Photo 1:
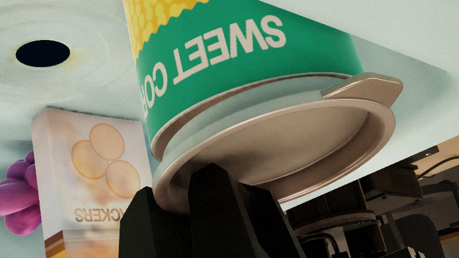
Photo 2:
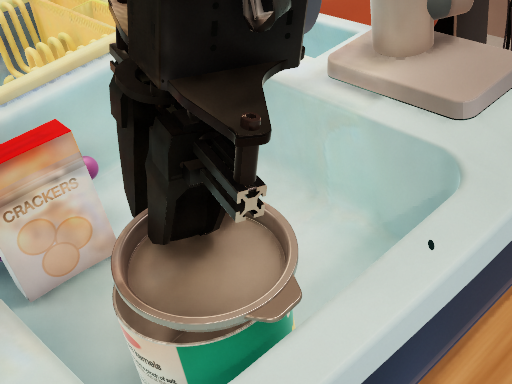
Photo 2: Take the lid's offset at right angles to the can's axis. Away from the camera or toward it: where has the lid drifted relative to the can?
Toward it
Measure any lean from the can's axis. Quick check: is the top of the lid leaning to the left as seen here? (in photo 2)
No.
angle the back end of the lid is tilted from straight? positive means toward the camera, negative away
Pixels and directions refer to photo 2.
+4°
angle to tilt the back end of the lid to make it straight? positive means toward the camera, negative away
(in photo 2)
-4°
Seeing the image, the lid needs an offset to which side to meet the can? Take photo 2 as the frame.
The left
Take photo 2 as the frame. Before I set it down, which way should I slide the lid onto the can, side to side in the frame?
Left
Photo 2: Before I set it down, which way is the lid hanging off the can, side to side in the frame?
Right
